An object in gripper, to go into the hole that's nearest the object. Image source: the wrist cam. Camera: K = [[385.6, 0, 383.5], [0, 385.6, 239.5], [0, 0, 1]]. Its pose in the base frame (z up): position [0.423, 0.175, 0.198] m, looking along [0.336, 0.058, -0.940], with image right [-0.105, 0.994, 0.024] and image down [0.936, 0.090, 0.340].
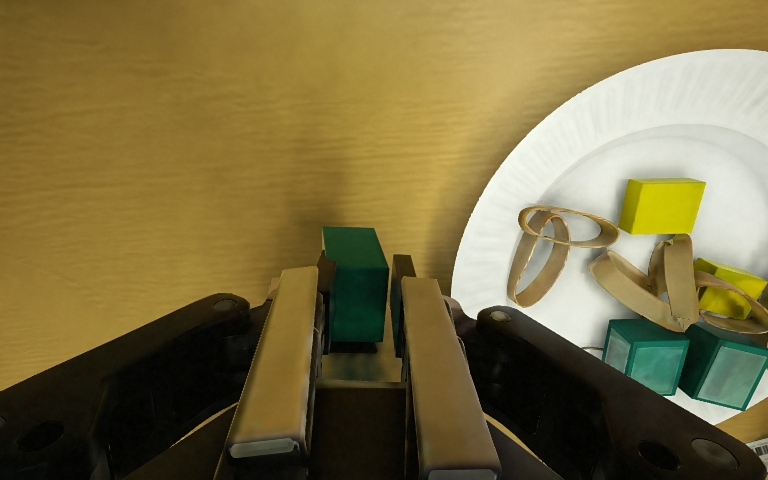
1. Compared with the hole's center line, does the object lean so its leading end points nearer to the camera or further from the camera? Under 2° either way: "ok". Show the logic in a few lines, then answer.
If it were straight, the object would be seen about 59° from end-on
It's seen about 49° from end-on
Its tail end leans 59 - 49 = 10° nearer to the camera, so its leading end points further from the camera
=> Further
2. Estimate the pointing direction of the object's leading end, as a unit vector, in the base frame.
[0.98, 0.07, -0.17]
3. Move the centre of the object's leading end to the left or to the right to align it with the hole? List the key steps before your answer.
Leading end at (350, 316), hole at (339, 327)
Gap along the axis ≈ 5.4 mm
Pushed straight in, it lands at (350, 327)
Its miss has a component of 10.6 px to the right
Scale that way ≈ 2.36 px/mm
Offset = 10.6 / 2.36 = 4.5 mm
=> Left
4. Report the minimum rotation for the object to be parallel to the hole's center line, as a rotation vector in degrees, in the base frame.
[1, -10, 0]
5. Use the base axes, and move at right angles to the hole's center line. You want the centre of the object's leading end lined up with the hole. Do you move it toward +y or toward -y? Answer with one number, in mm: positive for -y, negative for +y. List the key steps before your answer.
Move to the right ≈ -4.5 mm, along [-0.06, 1.00, -0.06]
Move further from the camera ≈ 0.5 mm, along [0.00, -0.06, -1.00]
y: -4.5 × 1.0 + 0.5 × -0.06 = -4.5 mm
=> 4.5
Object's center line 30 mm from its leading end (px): (350, 255)
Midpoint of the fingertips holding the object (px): (366, 276)
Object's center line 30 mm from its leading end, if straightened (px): (351, 249)
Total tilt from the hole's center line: 10°
